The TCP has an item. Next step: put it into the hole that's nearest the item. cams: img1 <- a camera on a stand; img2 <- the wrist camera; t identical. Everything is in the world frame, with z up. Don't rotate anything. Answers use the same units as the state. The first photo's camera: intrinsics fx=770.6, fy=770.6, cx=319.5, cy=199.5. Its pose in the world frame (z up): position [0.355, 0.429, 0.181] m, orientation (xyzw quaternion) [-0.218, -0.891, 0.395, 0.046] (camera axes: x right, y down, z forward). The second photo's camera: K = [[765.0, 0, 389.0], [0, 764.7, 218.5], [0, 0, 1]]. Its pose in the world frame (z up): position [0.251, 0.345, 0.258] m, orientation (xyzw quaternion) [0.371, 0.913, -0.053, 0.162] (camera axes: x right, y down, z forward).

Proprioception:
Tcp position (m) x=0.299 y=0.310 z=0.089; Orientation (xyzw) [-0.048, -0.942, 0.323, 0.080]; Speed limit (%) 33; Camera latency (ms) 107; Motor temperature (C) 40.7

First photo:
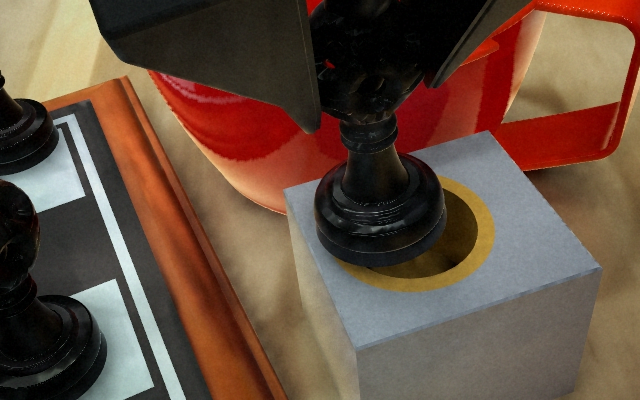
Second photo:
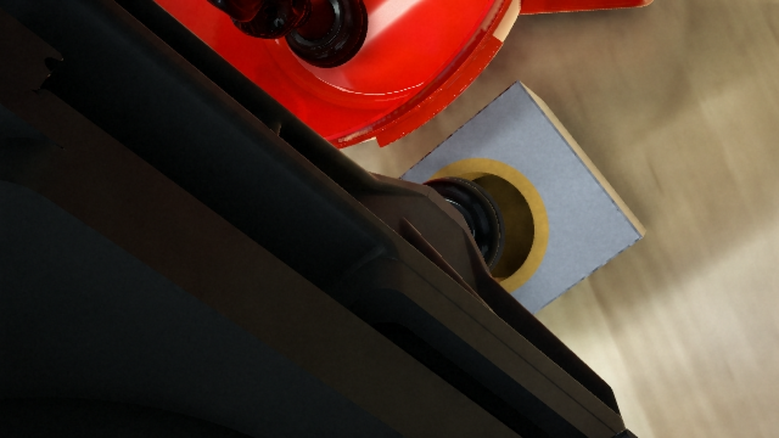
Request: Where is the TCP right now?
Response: x=0.299 y=0.310 z=0.089

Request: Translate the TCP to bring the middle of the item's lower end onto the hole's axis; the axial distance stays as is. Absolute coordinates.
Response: x=0.294 y=0.314 z=0.089
